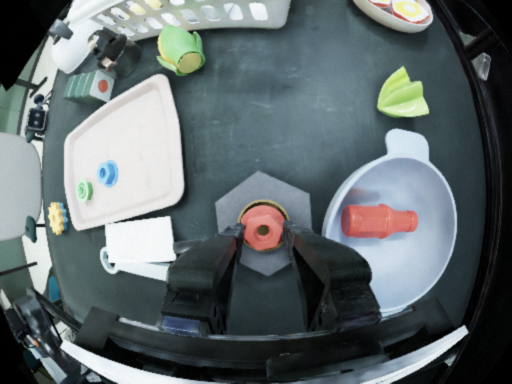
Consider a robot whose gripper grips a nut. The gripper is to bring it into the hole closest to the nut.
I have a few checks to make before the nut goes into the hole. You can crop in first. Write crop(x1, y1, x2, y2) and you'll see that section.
crop(220, 180, 320, 280)
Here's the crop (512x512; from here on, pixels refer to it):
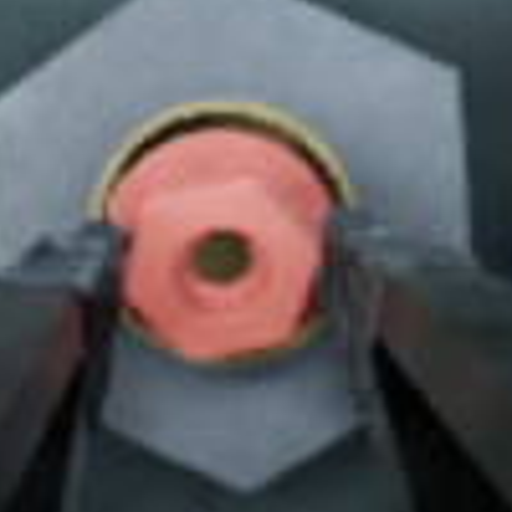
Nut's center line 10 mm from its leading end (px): (221, 267)
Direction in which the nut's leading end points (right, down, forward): [0.01, -0.16, 0.99]
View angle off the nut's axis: 19.5°

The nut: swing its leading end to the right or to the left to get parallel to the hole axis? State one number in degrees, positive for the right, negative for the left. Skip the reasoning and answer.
7.8

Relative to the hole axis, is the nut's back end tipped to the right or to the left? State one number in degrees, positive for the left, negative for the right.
-7.8
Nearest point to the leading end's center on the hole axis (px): (218, 244)
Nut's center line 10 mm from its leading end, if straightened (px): (211, 257)
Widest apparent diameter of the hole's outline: 249 px
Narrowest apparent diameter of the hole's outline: 242 px
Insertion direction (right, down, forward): [0.15, -0.03, 0.99]
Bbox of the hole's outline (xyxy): [101, 112, 347, 355]
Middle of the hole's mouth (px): (222, 236)
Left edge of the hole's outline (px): (100, 232)
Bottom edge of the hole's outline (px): (222, 355)

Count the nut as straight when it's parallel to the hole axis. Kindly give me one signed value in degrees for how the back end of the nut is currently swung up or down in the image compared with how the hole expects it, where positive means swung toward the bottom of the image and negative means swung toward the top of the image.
+7.7°

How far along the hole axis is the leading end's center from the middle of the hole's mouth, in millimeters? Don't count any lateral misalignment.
Hard to tell from nearly end-on: about 0 to 11 mm. A look from the side would settle it.

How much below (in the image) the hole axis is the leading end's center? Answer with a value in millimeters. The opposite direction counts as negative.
-0.2
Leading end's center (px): (220, 243)
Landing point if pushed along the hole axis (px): (224, 235)
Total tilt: 11.0°
